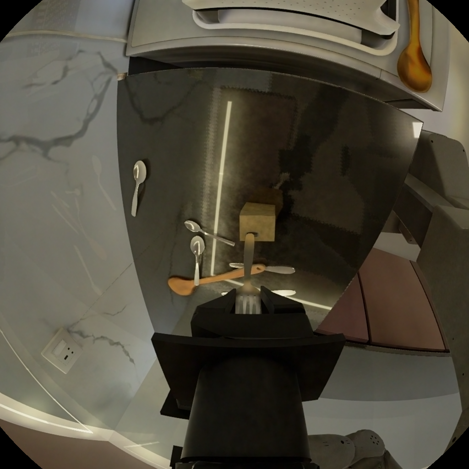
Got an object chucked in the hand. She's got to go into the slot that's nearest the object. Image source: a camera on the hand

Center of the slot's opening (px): [252, 234]
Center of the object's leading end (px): [250, 233]
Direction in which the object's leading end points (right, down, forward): [0.08, -0.50, 0.86]
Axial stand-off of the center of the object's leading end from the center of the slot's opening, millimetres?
Can't tell exactly at this size: about 0 to 9 mm. A closer look would help.
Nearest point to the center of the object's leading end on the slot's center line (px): [252, 235]
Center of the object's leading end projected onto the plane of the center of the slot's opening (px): [250, 232]
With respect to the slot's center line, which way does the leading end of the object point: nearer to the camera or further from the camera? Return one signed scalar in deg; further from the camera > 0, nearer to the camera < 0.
-13
